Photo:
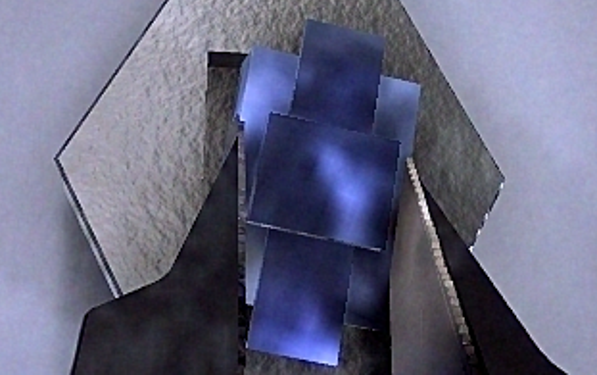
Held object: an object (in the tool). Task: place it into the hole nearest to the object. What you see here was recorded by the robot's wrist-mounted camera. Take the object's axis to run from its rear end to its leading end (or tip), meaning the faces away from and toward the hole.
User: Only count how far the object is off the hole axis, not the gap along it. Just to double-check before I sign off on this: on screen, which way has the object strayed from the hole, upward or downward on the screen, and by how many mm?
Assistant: Downward, 3 mm
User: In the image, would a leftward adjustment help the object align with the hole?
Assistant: Yes
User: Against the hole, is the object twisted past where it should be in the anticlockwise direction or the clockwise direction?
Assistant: clockwise
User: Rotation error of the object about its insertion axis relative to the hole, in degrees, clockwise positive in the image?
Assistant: +9
